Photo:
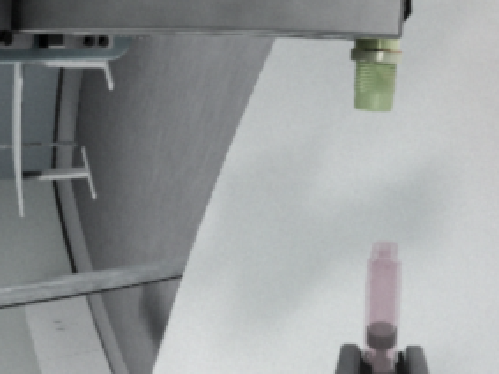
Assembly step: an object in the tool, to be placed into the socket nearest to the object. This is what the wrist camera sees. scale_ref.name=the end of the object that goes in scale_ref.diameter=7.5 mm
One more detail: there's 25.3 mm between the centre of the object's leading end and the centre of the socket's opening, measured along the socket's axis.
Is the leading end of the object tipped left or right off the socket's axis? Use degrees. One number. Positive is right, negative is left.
-1.1
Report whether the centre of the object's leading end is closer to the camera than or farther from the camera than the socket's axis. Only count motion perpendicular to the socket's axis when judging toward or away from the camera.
Closer
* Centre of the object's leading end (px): (385, 245)
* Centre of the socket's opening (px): (373, 109)
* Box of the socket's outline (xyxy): [357, 107, 389, 111]
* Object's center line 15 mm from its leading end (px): (382, 310)
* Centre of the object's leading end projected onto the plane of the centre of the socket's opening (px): (393, 119)
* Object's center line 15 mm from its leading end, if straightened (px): (381, 311)
